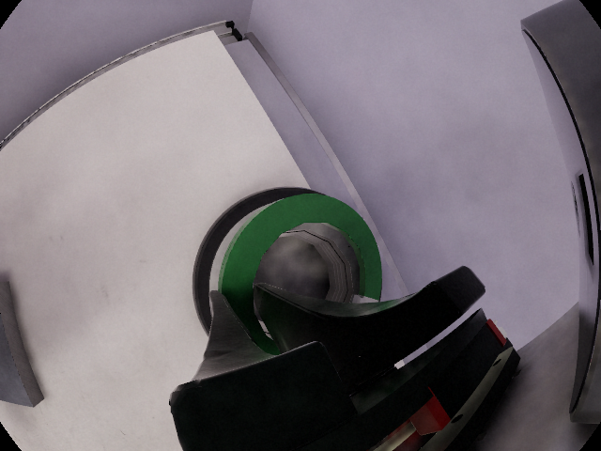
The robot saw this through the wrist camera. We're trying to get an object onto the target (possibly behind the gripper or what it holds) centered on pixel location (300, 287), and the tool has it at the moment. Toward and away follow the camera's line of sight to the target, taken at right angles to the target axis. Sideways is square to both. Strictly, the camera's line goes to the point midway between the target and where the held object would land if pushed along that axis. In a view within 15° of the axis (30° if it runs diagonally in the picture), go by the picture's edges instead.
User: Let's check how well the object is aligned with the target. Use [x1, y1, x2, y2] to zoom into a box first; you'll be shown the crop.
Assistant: [90, 90, 400, 400]
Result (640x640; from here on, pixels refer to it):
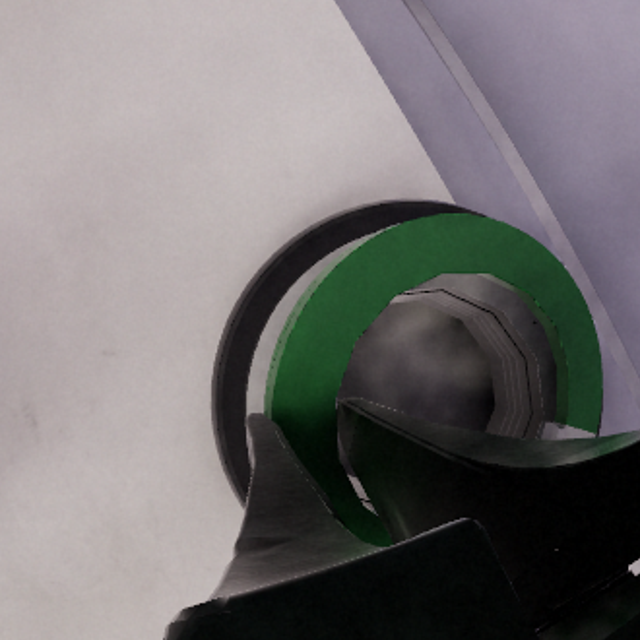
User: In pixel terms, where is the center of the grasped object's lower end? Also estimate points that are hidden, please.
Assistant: (450, 404)
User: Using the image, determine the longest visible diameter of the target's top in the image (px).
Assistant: 363 px
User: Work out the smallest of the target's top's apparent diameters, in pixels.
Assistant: 351 px
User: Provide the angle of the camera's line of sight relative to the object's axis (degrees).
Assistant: 33°
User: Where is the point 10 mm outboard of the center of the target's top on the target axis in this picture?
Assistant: (443, 410)
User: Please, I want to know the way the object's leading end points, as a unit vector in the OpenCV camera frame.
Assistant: [-0.49, 0.03, 0.87]
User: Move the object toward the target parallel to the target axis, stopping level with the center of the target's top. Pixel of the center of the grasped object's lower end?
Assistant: (435, 399)
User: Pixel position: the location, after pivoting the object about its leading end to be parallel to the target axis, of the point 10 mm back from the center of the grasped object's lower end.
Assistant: (460, 407)
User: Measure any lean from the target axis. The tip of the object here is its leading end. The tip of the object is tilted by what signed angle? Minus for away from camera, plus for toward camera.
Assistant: +14°
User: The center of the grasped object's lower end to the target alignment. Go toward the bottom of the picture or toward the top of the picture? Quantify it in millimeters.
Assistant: Down, 2.7 mm
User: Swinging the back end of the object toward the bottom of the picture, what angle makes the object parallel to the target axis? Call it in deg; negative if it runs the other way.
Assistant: -1
